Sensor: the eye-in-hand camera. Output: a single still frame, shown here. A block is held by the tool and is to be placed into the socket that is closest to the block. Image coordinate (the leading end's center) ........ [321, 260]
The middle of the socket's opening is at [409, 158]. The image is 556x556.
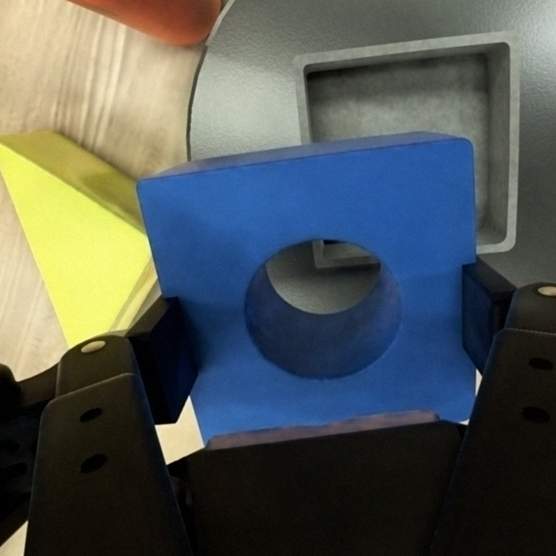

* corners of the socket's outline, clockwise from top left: [301, 64], [511, 40], [508, 243], [322, 260]
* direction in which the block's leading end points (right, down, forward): [0.00, -0.30, 0.95]
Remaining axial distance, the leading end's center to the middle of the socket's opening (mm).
Hard to tell when looking along the axis: probably 30 to 48 mm. A side view would settle it.
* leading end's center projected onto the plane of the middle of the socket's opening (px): [323, 234]
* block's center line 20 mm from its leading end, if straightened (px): [320, 282]
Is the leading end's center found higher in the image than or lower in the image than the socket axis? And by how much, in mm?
31 mm lower
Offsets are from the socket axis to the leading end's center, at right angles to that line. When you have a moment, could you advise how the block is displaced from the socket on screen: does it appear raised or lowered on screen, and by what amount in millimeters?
Lowered, 31 mm
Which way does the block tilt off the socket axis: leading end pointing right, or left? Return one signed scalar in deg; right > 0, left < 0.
-1
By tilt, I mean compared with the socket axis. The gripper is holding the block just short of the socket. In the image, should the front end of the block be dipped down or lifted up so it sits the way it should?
down
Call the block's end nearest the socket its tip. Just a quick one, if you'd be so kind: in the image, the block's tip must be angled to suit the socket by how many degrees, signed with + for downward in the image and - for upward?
+2°
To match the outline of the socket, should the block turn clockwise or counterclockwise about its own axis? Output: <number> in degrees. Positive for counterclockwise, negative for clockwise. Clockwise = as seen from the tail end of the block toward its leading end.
-1
